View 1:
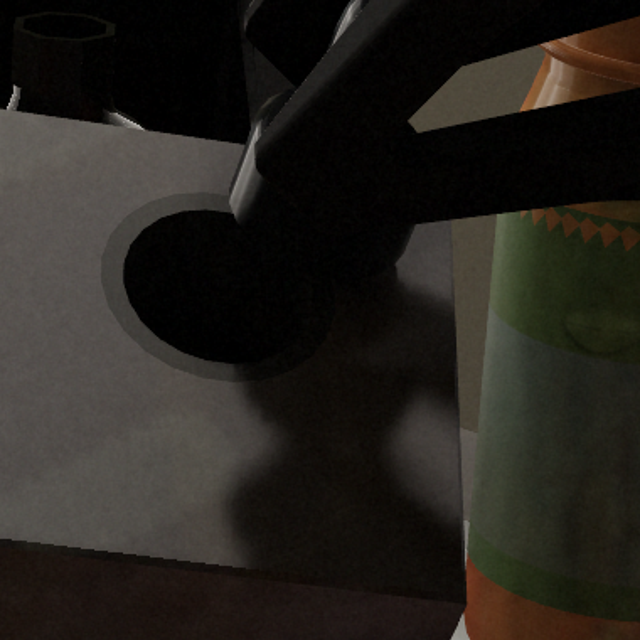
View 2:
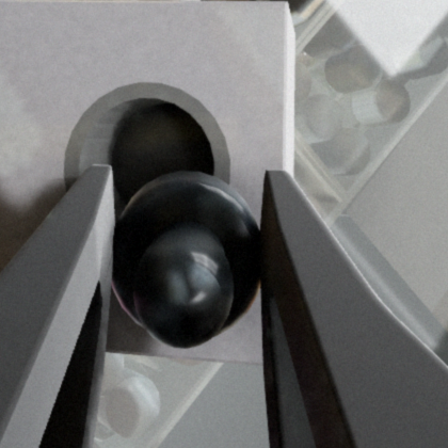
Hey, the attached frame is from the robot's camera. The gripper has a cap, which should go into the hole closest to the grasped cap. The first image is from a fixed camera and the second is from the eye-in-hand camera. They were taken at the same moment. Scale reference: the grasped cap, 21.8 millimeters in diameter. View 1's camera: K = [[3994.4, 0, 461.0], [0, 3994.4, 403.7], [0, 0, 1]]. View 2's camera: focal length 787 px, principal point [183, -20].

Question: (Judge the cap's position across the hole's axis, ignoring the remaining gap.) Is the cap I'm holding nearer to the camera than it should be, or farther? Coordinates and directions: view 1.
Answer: It's farther than it should be.
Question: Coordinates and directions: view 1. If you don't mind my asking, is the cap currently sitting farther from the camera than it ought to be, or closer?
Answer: farther
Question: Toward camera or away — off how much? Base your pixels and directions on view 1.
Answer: 10.7 mm away from the camera.
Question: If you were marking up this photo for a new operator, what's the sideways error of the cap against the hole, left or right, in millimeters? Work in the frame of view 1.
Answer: Right, 8.2 mm
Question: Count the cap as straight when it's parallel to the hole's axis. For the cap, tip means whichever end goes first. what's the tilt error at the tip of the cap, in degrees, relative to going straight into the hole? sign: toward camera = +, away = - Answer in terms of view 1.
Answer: +9°
